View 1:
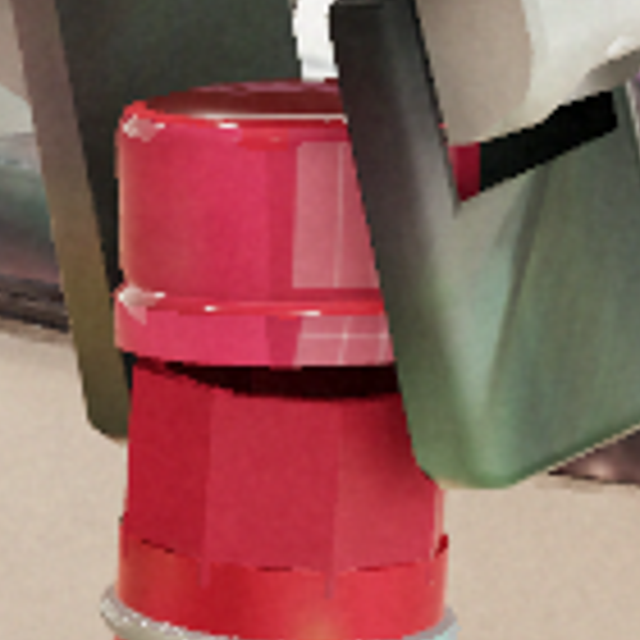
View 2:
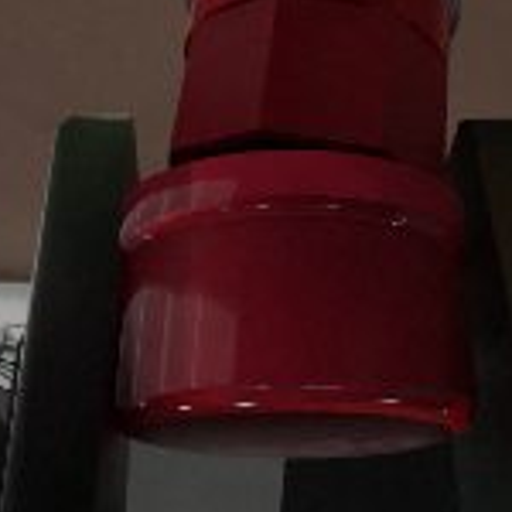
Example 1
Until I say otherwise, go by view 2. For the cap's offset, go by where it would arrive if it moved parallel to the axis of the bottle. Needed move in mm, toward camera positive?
1.6 mm
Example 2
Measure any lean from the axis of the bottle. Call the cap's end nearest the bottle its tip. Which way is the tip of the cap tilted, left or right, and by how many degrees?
Left, 7 degrees
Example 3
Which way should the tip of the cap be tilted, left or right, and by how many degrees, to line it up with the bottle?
Right, 7 degrees
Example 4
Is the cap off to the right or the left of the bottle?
It's off to the left.
